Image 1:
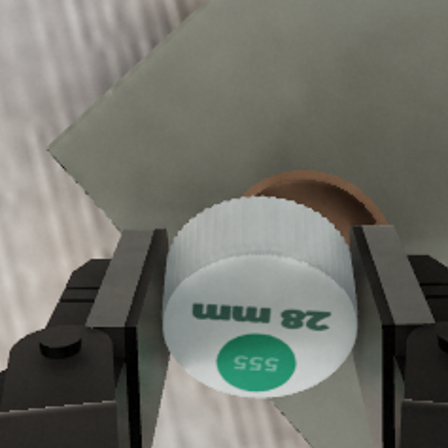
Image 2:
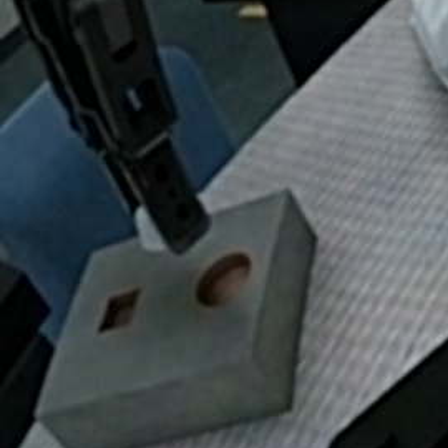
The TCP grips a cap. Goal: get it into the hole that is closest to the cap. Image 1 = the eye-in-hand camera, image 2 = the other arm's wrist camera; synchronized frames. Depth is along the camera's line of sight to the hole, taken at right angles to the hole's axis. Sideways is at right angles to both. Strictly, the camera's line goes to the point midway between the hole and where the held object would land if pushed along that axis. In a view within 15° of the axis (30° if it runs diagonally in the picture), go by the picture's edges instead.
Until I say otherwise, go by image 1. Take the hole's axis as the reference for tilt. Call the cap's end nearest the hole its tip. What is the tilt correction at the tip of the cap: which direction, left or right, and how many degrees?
Right, 11°
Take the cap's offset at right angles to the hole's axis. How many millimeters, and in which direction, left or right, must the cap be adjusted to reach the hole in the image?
7.6 mm, right
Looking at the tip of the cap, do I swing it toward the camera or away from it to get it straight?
Away
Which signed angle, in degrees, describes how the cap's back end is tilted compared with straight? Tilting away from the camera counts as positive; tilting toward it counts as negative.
+19°
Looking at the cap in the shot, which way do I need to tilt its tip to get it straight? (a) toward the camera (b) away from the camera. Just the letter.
b
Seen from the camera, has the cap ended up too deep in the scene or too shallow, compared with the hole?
Too shallow
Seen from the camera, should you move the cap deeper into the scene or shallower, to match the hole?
Deeper
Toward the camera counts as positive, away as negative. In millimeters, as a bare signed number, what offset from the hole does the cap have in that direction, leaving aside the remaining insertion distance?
7.3
